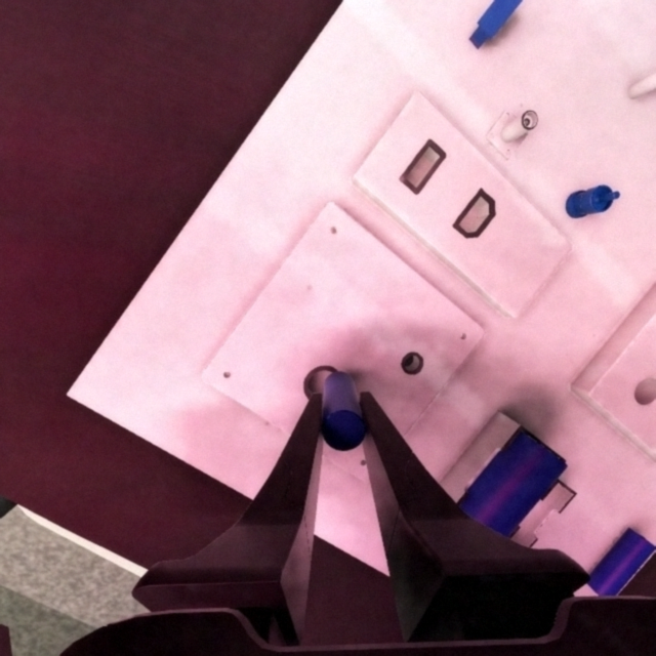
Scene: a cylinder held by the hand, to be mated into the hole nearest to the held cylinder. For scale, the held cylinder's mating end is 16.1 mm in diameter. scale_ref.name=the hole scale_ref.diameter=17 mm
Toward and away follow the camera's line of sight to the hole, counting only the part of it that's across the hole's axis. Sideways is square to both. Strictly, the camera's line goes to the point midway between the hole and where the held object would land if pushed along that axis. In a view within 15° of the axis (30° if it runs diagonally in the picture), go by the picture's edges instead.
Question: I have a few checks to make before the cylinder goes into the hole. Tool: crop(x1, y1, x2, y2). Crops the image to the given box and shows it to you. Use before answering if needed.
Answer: crop(290, 330, 410, 450)
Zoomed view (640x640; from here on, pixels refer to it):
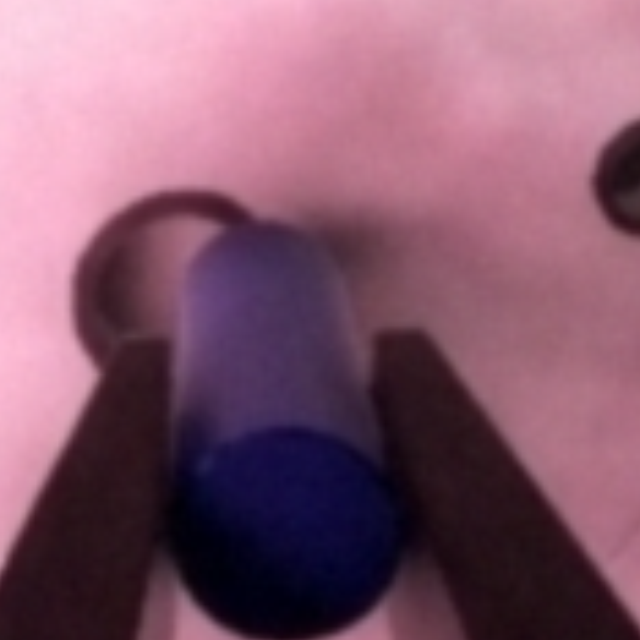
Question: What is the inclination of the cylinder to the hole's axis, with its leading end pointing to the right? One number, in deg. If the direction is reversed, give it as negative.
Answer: 6
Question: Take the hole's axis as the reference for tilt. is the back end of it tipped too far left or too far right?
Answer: left
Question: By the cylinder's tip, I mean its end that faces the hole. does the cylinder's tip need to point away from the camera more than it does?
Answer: no
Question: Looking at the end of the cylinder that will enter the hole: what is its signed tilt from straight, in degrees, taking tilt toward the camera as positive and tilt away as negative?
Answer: -4°
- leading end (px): (262, 297)
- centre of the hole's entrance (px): (181, 298)
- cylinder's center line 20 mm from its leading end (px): (269, 374)
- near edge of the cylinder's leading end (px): (234, 222)
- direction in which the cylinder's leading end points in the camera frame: [0.01, -0.14, 0.99]
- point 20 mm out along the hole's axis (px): (206, 378)
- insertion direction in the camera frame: [-0.12, -0.17, 0.98]
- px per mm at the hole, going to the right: 10.1
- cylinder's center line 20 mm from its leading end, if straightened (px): (299, 379)
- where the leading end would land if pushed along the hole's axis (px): (257, 286)
